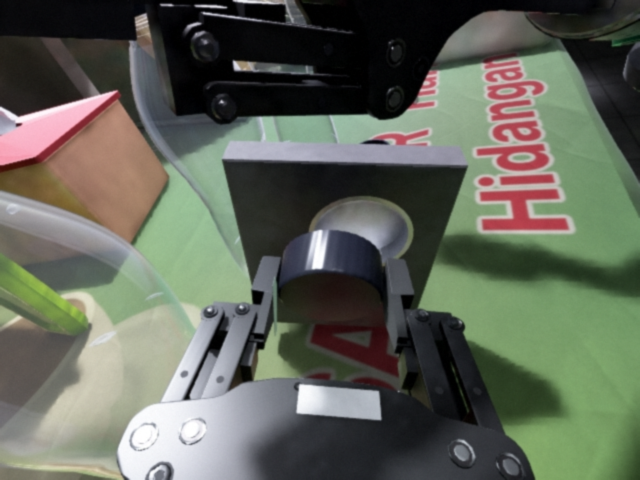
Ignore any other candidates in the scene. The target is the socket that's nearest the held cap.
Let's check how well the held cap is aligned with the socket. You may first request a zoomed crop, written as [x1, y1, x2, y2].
[230, 60, 530, 360]
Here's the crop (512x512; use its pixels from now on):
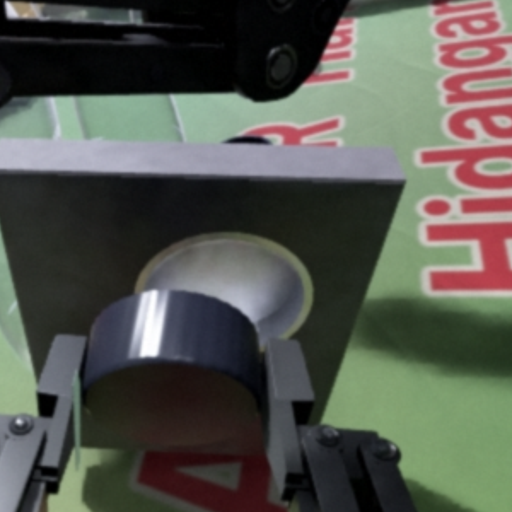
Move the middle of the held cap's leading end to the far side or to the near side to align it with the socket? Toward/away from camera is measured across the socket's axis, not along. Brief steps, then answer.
Leading end at [174, 342], socket at [222, 302]
Gap along the axis ≈ 26.0 mm
Pushed straight in, it lands at [177, 270]
Its miss has a component of 31.9 px to the near side
Scale that way ≈ 2.62 px/mm
Offset = 31.9 / 2.62 = 12.2 mm
=> far side
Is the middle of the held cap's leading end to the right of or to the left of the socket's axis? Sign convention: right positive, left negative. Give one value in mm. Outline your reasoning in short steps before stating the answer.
Leading end at [174, 342], socket at [222, 302]
Gap along the axis ≈ 26.0 mm
Pushed straight in, it lands at [177, 270]
Its miss has a component of 45.2 px left
Scale that way ≈ 3.61 px/mm
Offset = 45.2 / 3.61 = 12.5 mm
=> -12.5
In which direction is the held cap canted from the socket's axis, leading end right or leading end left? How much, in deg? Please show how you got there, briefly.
Leading end at [174, 342]
10 mm back along its center line: [172, 378]
If it were straight, that would be at [173, 375]
The difference has a component of 0.9 px left
At about 4.35 px/mm, that's 0.9 / 4.35 = 0.2 mm
Its back end leans asin(0.2 / 10) = 1° that way, so its leading end points right
=> 1° right
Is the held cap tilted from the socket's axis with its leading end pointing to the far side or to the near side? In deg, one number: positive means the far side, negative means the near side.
-7
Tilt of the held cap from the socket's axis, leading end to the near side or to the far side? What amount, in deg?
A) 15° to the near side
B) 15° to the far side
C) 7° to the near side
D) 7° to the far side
C
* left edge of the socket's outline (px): [142, 302]
